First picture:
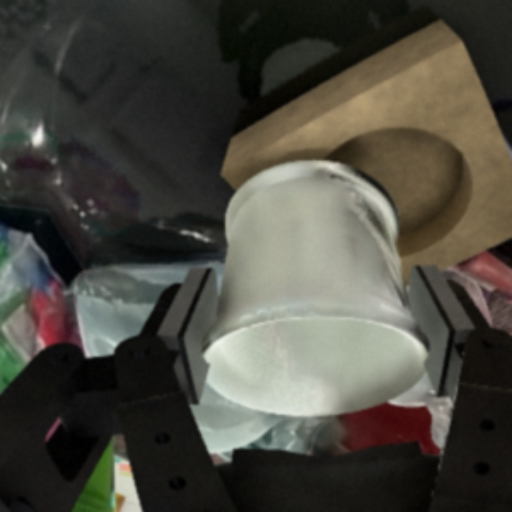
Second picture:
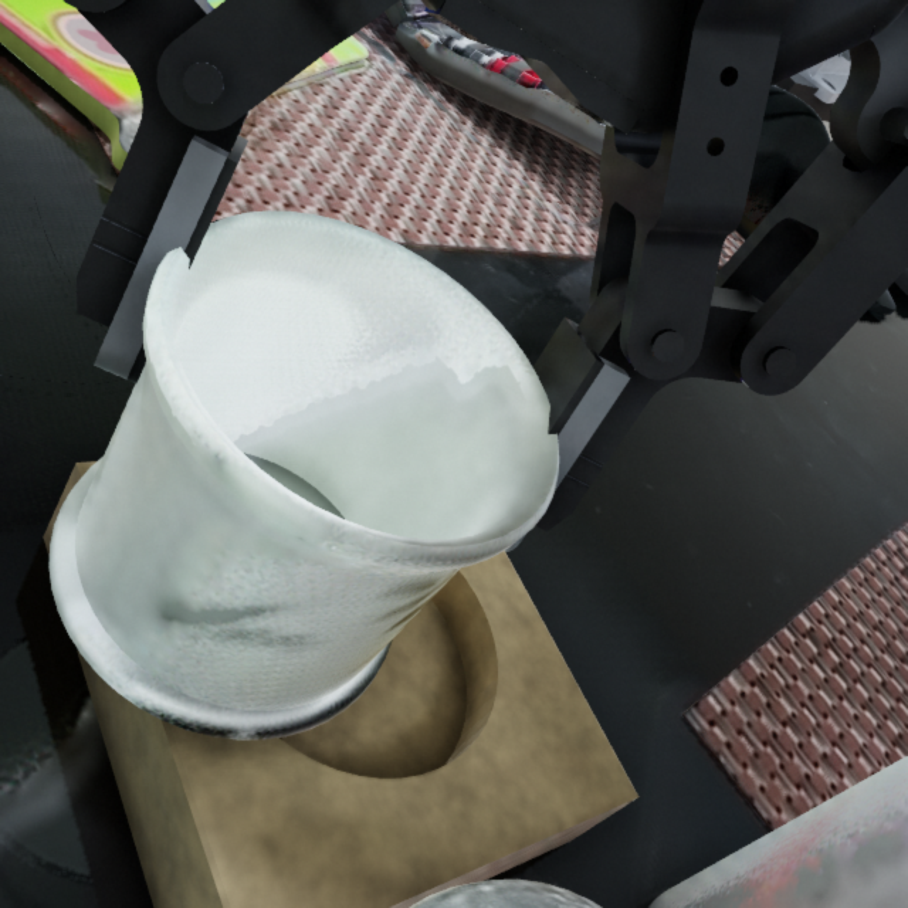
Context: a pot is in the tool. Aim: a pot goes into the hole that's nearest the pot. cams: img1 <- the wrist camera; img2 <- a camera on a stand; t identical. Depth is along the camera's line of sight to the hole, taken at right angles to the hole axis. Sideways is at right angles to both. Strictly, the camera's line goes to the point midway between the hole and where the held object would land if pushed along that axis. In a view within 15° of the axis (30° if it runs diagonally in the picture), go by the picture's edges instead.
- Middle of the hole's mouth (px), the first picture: (390, 201)
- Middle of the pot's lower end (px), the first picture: (312, 227)
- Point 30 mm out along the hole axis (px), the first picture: (404, 258)
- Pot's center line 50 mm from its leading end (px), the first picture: (314, 344)
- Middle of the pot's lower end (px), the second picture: (231, 578)
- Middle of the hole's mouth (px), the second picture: (362, 624)
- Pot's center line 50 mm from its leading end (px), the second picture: (346, 412)
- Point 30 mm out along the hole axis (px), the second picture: (434, 543)
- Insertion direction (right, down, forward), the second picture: [-0.51, 0.61, 0.61]
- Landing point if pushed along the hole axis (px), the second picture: (218, 598)
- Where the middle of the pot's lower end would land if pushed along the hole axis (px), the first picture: (312, 215)
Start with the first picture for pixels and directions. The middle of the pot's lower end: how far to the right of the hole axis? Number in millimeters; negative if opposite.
-30.7
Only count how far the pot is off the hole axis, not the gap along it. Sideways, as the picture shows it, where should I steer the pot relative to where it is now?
Further right
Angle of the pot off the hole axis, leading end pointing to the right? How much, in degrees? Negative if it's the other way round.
1
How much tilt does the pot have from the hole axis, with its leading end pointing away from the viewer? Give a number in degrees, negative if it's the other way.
-2
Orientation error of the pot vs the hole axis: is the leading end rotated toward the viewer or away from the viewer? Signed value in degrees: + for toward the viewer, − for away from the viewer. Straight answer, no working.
2
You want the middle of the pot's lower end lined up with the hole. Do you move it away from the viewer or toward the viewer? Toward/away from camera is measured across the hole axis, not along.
Toward
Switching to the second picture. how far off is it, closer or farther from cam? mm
closer, 17.0 mm
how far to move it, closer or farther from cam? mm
farther, 17.0 mm
